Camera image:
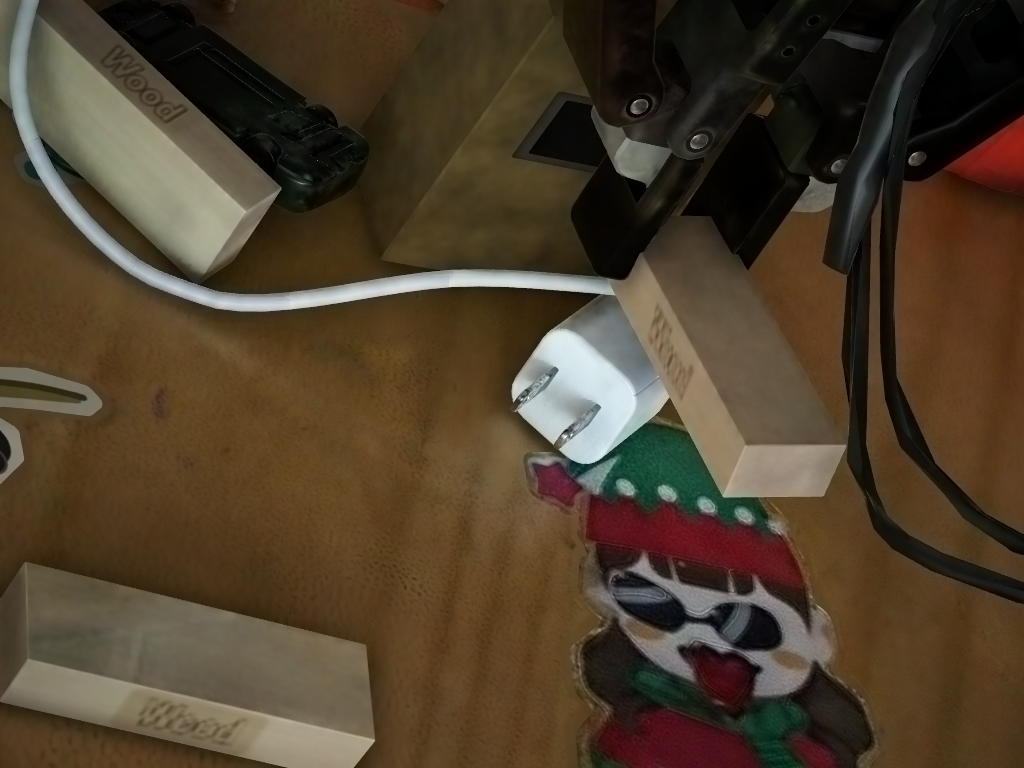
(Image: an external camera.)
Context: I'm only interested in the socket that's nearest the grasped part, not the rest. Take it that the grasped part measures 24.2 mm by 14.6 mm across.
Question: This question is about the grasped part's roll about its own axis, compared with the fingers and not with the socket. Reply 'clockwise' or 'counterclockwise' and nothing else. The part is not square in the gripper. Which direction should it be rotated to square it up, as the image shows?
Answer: clockwise
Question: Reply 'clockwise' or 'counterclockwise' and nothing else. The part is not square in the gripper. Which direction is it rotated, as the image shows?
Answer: counterclockwise
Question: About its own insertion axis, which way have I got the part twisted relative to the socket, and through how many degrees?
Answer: Counterclockwise, through 9 degrees.
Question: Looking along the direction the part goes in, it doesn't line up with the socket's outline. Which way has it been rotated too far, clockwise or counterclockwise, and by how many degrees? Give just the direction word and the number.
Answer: counterclockwise 9
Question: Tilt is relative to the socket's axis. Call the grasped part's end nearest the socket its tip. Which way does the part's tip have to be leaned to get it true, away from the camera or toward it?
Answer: Toward
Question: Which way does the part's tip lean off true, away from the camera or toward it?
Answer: Away
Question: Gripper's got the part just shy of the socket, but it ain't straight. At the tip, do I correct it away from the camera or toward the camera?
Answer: Toward
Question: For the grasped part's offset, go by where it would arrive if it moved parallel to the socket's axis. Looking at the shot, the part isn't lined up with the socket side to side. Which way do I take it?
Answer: Left
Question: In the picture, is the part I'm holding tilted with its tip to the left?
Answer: Yes
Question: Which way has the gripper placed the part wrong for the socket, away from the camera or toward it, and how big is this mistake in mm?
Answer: Away from the camera, 2.0 mm.
